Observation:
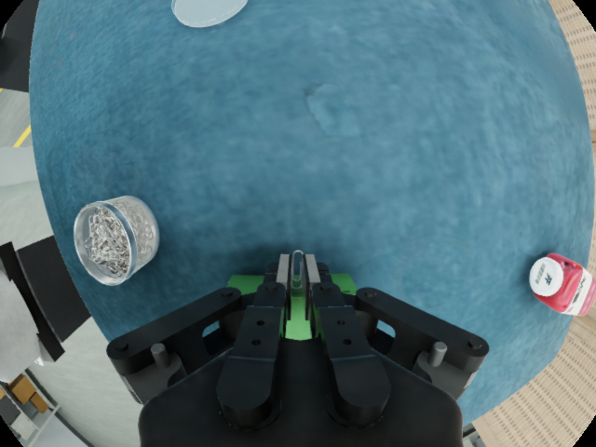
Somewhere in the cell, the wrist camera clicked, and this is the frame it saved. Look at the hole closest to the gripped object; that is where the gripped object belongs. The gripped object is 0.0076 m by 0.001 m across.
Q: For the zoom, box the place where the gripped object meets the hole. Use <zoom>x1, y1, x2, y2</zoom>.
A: <zoom>250, 220, 350, 320</zoom>
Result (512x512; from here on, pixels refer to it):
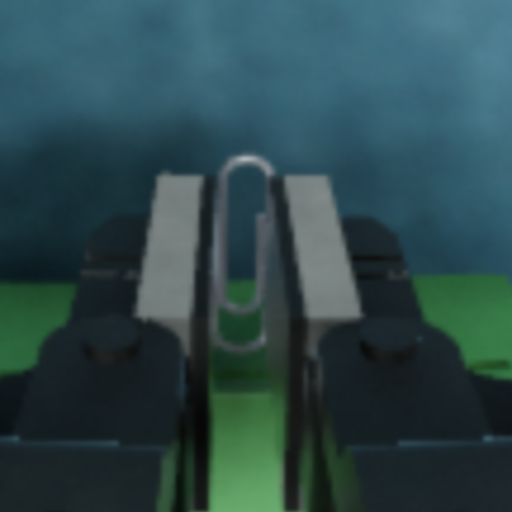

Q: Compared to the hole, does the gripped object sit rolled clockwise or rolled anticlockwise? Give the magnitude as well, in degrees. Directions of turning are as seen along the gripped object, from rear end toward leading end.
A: Unclear from this view: somewhere between 29° clockwise and 8° anticlockwise. I'd look again from closer, or from another side.

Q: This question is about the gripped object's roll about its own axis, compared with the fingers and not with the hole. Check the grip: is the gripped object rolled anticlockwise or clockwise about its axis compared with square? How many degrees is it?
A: Can't tell exactly from this view: somewhere between 13° clockwise and 24° anticlockwise. A closer look or another angle would help.

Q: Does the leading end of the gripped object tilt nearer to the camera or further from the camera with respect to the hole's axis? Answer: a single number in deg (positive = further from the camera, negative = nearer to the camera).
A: 11

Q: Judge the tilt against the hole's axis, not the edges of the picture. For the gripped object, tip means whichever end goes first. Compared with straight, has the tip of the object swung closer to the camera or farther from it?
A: farther

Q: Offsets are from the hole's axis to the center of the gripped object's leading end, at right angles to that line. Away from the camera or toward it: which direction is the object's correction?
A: Toward the camera.
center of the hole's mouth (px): [247, 375]
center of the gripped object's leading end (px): [240, 352]
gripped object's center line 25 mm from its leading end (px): [242, 184]
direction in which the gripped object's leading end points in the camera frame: [-0.02, 0.91, 0.41]
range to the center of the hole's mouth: 15.4 cm

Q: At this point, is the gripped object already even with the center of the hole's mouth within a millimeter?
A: yes
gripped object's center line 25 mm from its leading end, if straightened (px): [239, 166]
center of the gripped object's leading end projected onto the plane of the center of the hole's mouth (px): [240, 356]
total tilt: 11°
